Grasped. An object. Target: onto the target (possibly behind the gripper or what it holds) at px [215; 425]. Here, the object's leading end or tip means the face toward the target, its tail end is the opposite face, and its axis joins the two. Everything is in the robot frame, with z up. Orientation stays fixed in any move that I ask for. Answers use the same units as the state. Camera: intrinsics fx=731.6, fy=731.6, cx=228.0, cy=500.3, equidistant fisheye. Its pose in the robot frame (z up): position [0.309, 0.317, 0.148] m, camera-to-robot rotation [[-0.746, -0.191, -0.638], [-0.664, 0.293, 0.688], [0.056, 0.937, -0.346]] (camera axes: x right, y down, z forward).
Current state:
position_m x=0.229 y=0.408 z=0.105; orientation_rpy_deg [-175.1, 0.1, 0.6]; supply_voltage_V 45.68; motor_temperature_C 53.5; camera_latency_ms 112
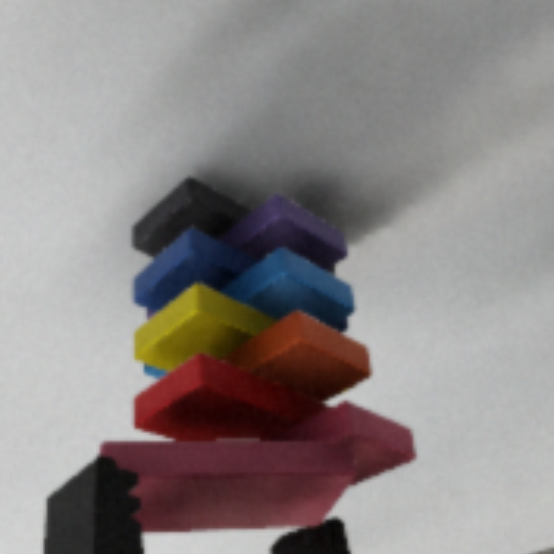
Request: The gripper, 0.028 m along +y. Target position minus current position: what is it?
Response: x=0.000 y=0.028 z=0.000
